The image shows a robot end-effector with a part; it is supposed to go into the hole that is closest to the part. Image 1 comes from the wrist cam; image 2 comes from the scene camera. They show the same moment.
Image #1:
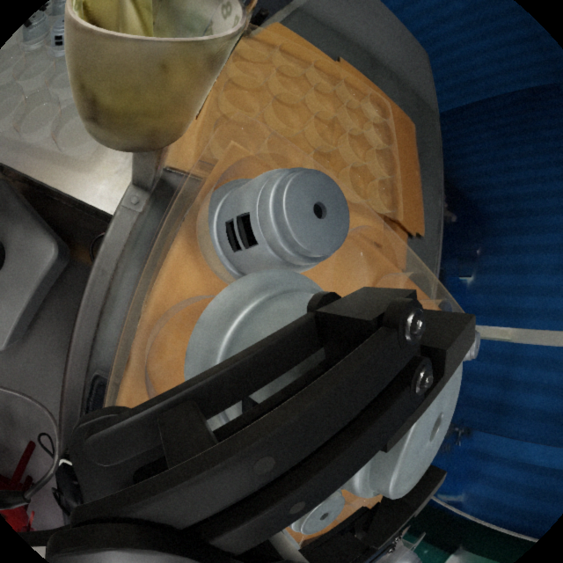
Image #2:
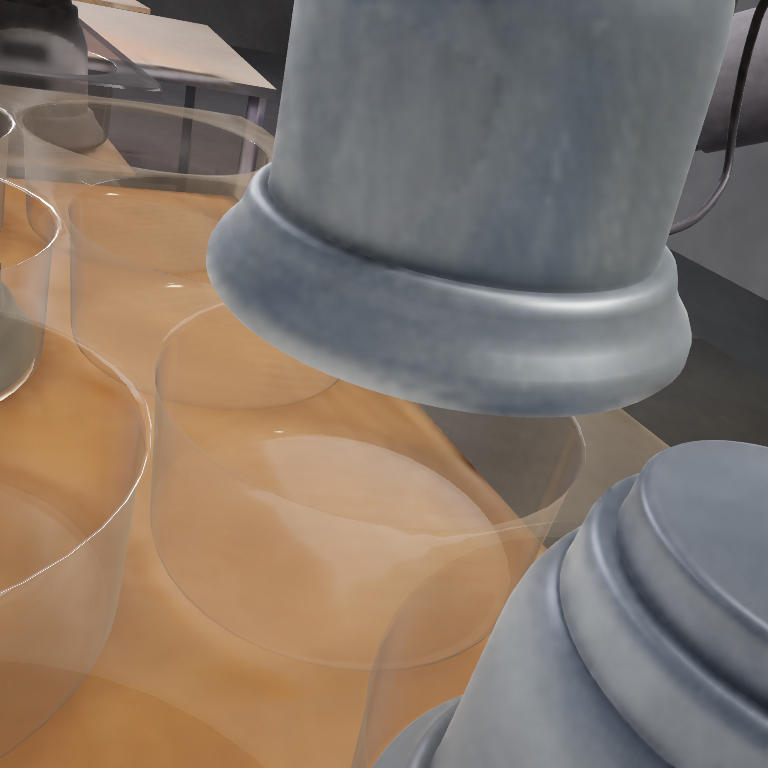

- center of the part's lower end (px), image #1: (274, 362)
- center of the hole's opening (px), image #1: (227, 376)
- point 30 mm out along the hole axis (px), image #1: (248, 395)
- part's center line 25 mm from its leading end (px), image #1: (308, 378)
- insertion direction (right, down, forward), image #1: [-0.54, -0.01, 0.84]
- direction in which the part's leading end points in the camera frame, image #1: [-0.60, -0.03, 0.80]
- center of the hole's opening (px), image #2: (375, 388)
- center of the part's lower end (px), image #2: (446, 288)
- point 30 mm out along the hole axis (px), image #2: (404, 271)
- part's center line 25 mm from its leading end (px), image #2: (475, 161)
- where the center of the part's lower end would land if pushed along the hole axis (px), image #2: (404, 440)
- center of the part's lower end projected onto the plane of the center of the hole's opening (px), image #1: (244, 345)
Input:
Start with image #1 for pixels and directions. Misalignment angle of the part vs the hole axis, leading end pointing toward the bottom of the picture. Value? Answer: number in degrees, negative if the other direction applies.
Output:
-1.0
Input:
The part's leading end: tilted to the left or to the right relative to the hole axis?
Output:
left
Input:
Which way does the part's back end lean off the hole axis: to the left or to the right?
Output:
right
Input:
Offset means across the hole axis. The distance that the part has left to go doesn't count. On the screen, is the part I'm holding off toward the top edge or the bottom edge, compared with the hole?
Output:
top
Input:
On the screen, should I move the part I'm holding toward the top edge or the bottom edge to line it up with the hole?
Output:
bottom
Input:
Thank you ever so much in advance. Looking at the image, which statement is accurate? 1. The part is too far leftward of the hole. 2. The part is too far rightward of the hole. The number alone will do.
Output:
2
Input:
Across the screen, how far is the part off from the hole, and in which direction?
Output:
11.9 mm to the right
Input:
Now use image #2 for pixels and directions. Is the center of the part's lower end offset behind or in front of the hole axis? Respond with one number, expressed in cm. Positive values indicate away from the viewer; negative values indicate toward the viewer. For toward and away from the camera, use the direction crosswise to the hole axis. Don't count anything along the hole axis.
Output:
-1.99
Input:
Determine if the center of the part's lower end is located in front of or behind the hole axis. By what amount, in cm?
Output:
in front, 1.99 cm
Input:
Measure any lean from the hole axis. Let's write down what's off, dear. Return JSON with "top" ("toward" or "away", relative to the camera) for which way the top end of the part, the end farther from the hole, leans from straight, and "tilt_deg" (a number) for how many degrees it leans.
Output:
{"top": "toward", "tilt_deg": 2.6}
